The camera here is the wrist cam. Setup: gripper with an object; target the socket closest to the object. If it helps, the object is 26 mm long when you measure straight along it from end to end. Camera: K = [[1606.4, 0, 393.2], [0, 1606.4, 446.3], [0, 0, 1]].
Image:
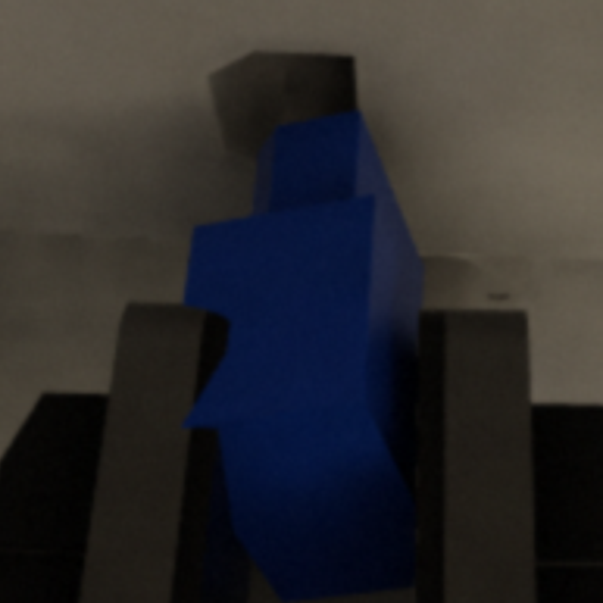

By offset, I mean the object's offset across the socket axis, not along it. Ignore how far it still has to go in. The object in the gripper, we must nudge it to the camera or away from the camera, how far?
To the camera, 1 mm.
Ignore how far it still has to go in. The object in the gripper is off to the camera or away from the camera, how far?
Away from the camera, 1 mm.
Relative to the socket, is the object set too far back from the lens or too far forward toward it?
Too far back from the lens, 1 mm.
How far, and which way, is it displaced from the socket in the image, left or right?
4 mm right
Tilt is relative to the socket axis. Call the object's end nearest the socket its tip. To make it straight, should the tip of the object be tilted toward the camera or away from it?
The tip should be tilted 20° toward the camera.
